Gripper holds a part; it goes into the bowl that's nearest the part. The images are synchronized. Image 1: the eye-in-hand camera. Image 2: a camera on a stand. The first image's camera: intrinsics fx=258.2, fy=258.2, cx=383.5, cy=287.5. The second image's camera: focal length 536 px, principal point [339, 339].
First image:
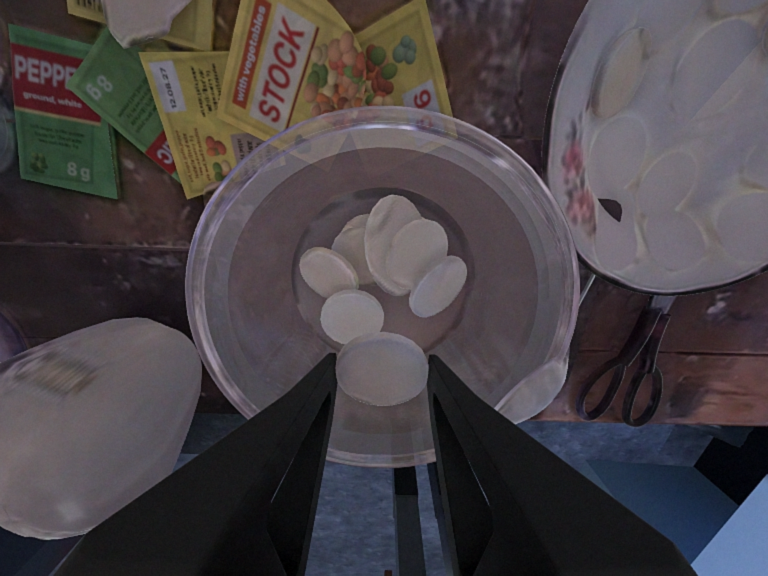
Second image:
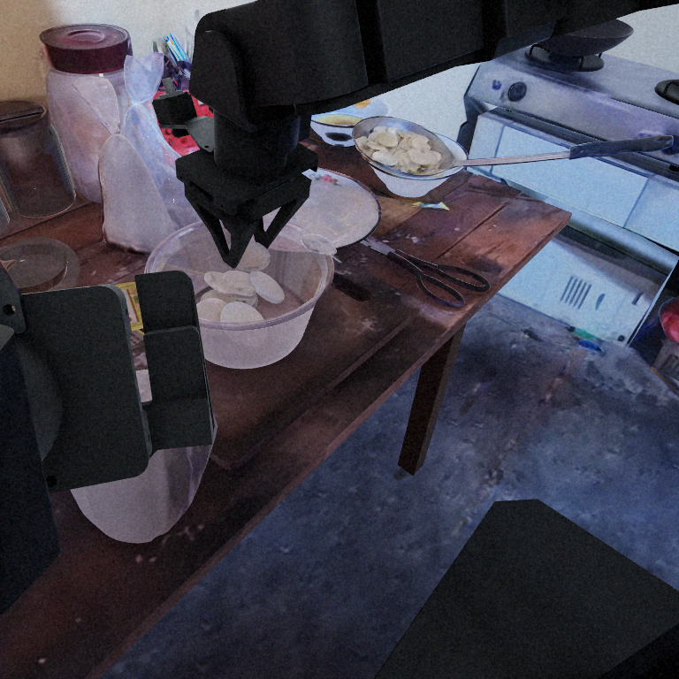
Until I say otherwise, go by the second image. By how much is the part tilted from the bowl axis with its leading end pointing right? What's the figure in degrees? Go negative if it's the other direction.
-8
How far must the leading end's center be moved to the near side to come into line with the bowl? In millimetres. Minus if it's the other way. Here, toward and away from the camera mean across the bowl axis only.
-8
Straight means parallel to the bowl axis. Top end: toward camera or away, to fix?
away
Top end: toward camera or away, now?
toward
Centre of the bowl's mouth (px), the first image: [383, 331]
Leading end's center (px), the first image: [382, 366]
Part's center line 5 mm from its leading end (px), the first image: [382, 376]
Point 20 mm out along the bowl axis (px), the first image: [383, 356]
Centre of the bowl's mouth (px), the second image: [241, 263]
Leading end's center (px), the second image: [247, 257]
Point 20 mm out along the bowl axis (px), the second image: [239, 246]
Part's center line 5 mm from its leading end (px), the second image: [248, 253]
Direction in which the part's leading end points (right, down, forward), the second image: [-0.23, 0.62, 0.75]
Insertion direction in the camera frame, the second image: [-0.06, 0.72, 0.70]
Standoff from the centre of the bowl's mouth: 12 mm
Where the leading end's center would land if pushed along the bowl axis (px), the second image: [248, 268]
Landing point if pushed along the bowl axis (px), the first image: [382, 350]
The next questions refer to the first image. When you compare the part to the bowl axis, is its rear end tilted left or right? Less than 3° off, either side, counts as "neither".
neither
